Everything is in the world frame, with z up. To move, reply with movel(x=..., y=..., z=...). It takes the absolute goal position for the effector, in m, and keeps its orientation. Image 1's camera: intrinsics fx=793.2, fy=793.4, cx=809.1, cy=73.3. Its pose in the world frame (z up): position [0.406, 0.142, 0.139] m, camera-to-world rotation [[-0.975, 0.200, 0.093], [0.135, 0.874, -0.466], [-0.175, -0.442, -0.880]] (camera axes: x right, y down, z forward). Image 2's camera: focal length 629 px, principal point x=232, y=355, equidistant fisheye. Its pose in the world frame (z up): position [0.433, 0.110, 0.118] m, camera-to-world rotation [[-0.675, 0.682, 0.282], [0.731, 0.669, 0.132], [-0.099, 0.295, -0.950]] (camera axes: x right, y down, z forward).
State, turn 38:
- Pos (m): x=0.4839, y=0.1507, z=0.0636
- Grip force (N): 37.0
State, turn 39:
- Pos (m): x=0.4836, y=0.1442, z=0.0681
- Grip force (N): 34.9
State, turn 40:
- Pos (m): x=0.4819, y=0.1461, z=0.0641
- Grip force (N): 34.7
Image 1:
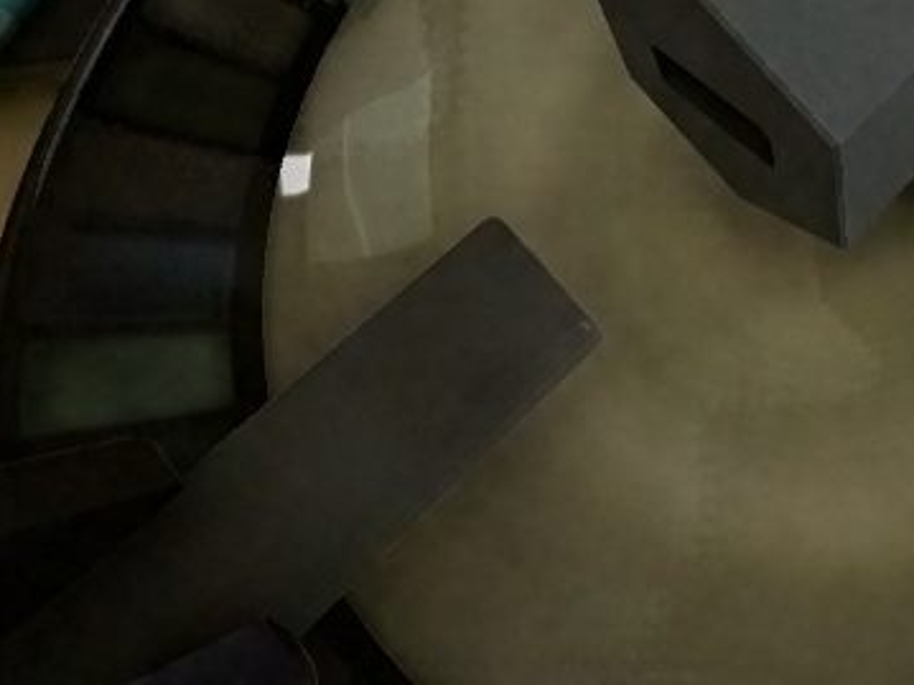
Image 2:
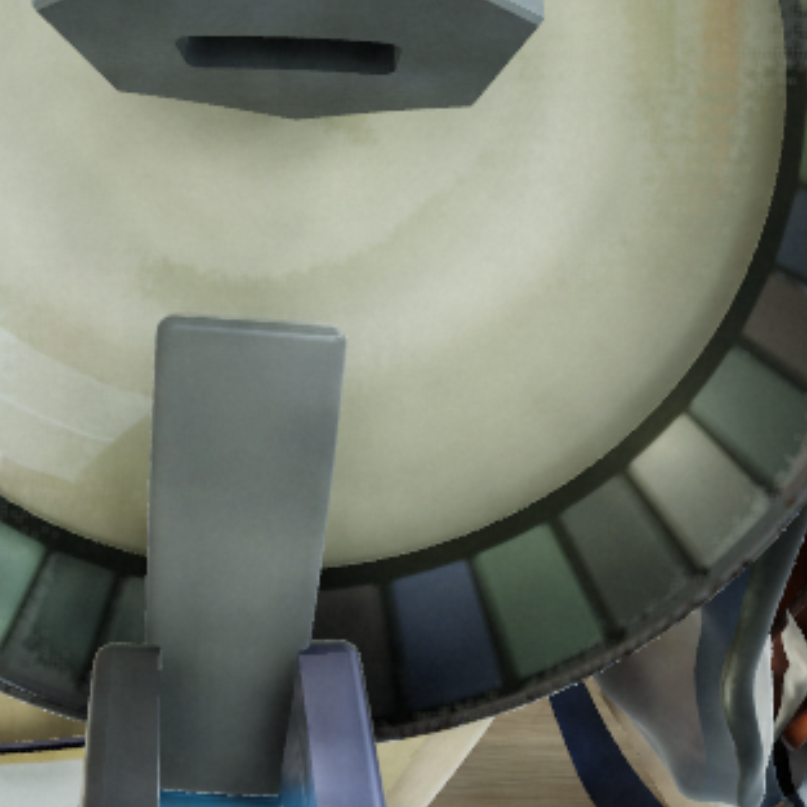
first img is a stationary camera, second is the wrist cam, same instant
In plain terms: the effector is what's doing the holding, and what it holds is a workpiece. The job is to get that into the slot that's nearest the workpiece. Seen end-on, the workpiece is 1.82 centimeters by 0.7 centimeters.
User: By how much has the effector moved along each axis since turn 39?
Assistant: x=-0.0017, y=0.0019, z=-0.0040

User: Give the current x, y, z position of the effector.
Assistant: x=0.4819, y=0.1461, z=0.0641

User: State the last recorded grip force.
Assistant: 34.7 N
